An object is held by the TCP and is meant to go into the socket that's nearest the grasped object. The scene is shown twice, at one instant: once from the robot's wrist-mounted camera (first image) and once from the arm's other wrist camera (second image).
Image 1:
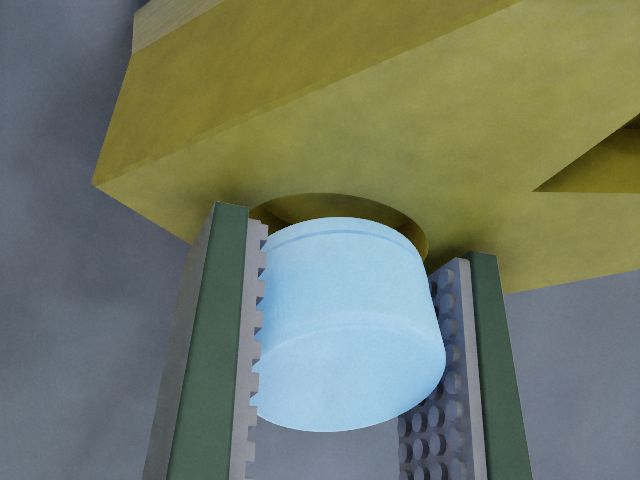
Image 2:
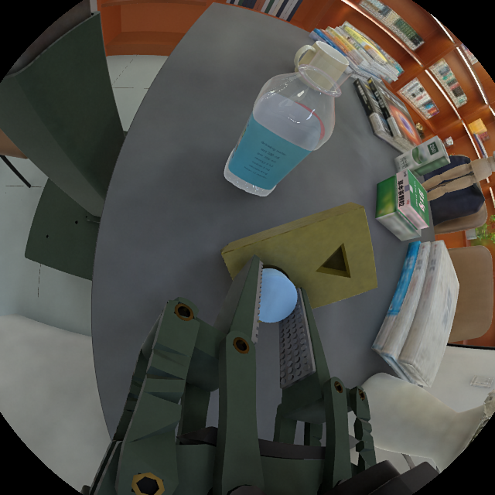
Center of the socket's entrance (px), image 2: [268, 285]
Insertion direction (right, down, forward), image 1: [0.10, -0.87, 0.49]
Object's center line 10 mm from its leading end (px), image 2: [270, 295]
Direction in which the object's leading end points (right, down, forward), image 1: [-0.10, -0.72, 0.69]
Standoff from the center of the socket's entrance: 7.4 mm
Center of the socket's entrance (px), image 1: [332, 245]
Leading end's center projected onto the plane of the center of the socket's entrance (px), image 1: [332, 245]
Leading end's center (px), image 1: [328, 284]
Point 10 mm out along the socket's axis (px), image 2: [267, 292]
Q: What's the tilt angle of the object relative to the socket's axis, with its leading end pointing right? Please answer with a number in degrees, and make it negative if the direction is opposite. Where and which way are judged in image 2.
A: -14
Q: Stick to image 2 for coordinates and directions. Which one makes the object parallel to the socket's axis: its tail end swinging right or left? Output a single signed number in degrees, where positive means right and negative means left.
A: -14
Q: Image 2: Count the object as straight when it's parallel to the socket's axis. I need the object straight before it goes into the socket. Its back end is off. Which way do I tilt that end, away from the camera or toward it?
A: Away from the camera.
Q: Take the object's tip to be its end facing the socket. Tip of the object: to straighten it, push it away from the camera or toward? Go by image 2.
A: Toward
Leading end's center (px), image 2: [267, 290]
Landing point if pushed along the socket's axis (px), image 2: [268, 285]
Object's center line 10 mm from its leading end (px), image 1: [335, 333]
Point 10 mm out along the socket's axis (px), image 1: [327, 298]
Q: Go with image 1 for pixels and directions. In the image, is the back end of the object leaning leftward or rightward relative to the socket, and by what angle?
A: Rightward, 11°
